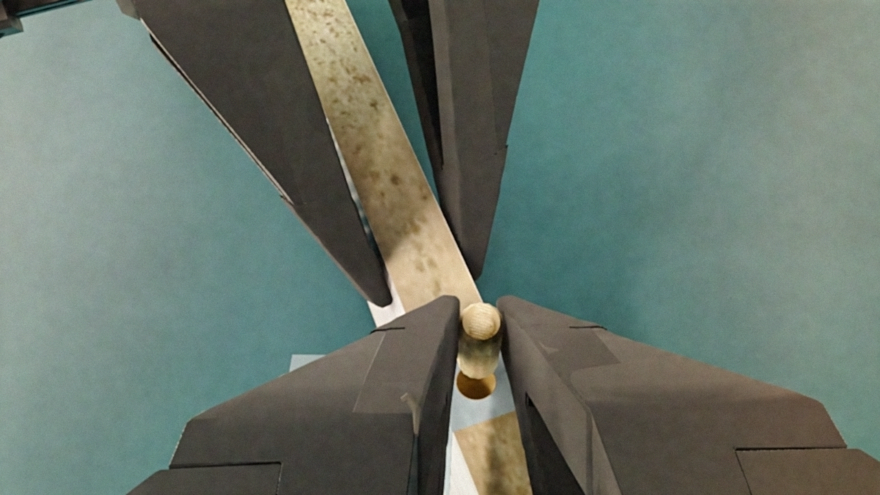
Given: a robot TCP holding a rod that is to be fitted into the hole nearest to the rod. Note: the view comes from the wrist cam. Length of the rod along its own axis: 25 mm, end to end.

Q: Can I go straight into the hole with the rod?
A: Not yet. Swing the rod's tail end 12° away from the camera, pivoting on its bottom. Shift the rod 0.19 cm toward the camera. Then slide it straight in.
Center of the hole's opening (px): (475, 381)
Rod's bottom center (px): (477, 361)
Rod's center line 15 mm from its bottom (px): (479, 338)
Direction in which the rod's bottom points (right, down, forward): [0.01, 0.38, 0.92]
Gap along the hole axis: 0.53 cm
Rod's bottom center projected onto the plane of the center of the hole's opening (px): (477, 373)
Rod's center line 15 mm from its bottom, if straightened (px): (479, 322)
